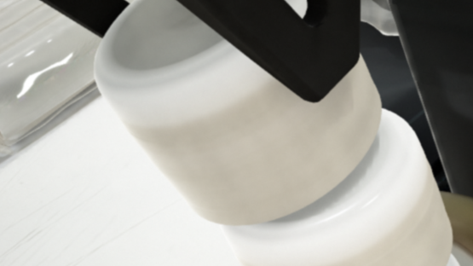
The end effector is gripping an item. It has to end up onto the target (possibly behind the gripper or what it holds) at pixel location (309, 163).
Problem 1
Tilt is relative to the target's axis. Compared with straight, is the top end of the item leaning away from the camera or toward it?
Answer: Toward

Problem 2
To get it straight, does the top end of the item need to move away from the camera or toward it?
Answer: Away

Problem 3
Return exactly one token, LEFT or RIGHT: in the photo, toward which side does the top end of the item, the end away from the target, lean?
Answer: LEFT

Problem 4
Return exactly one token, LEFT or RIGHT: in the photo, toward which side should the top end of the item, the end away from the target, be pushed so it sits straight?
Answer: RIGHT

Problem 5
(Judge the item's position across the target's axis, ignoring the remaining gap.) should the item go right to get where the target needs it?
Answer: yes

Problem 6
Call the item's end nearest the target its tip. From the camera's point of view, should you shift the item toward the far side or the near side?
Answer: The near side

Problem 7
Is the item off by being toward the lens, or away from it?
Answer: Away from the lens, 7 mm.
